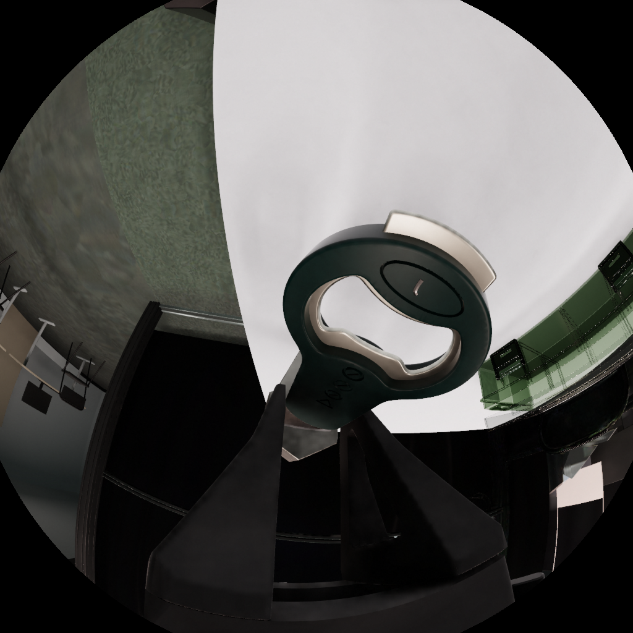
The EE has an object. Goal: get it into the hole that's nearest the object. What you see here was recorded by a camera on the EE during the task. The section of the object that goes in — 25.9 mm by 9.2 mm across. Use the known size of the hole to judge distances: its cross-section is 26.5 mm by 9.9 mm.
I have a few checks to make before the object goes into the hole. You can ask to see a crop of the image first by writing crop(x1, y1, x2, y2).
crop(240, 300, 440, 500)
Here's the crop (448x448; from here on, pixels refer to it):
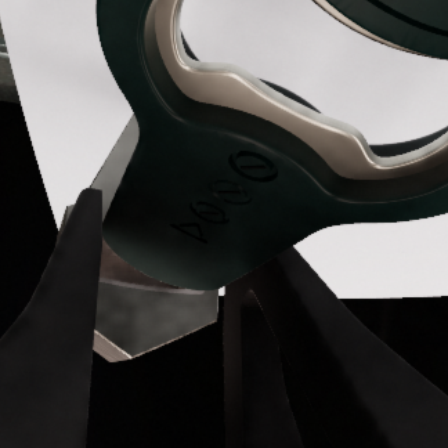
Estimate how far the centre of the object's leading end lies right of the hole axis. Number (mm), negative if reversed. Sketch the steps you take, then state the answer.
Leading end at (154, 257), hole at (141, 265)
Gap along the axis ≈ 15.0 mm
Pushed straight in, it lands at (139, 271)
Its miss has a component of 2.5 px left
Scale that way ≈ 4.16 px/mm
Offset = 2.5 / 4.16 = 0.6 mm
Final answer: -0.6
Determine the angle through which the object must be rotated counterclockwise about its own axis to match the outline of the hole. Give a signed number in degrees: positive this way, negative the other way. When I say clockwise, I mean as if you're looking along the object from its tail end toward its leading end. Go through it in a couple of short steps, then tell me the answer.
Across its leading end, its midline runs from (129, 244) to (179, 270)
Matched to the hole, that would run from (126, 253) to (182, 261)
So it's rolled about 20° clockwise
Final answer: +20
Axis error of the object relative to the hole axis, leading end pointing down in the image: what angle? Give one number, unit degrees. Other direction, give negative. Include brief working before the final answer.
Leading end at (154, 257)
50 mm back along its center line: (242, 163)
If it were straight, that would be at (247, 169)
The difference has a component of 5.9 px up in the image
At about 7.02 px/mm, that's 5.9 / 7.02 = 0.8 mm
Its tail end leans asin(0.8 / 50) = 1° that way, so its leading end points down in the image
Final answer: +1
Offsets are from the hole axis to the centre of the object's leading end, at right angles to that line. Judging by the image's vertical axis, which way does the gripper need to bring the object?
Up
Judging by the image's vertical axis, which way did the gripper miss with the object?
Down
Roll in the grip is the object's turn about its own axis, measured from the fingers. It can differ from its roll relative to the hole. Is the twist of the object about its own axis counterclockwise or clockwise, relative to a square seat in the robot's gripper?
Clockwise
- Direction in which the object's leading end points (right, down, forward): [-0.26, 0.60, 0.76]
